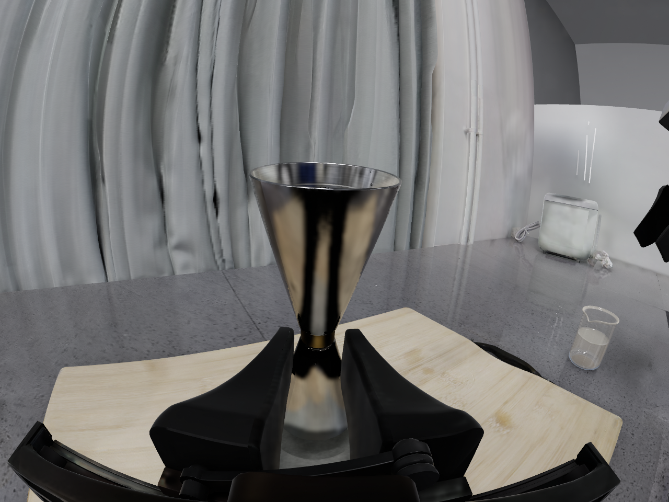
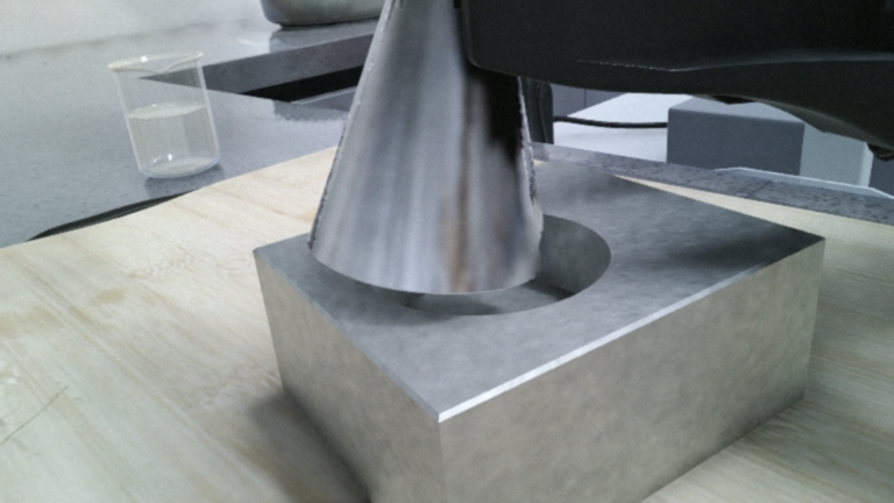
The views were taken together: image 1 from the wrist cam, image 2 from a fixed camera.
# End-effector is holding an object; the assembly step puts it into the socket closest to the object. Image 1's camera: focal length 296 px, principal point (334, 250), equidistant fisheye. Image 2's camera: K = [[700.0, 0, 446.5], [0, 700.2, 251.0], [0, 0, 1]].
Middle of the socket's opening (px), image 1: (313, 425)
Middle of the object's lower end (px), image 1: (315, 406)
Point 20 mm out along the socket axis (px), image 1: (314, 396)
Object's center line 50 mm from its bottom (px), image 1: (317, 334)
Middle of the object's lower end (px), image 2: (429, 244)
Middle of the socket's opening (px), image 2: (486, 255)
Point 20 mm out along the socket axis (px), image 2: (478, 146)
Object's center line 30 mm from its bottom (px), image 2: (442, 67)
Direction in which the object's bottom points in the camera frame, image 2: [-0.08, 0.93, 0.35]
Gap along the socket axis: 4 mm
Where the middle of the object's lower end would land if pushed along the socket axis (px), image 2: (431, 265)
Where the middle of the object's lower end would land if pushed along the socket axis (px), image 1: (314, 411)
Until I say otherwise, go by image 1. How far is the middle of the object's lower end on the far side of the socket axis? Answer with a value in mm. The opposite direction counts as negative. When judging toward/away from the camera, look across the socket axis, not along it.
10
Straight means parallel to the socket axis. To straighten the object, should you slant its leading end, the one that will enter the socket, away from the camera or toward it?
toward
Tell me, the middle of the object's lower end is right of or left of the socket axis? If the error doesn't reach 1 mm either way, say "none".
none
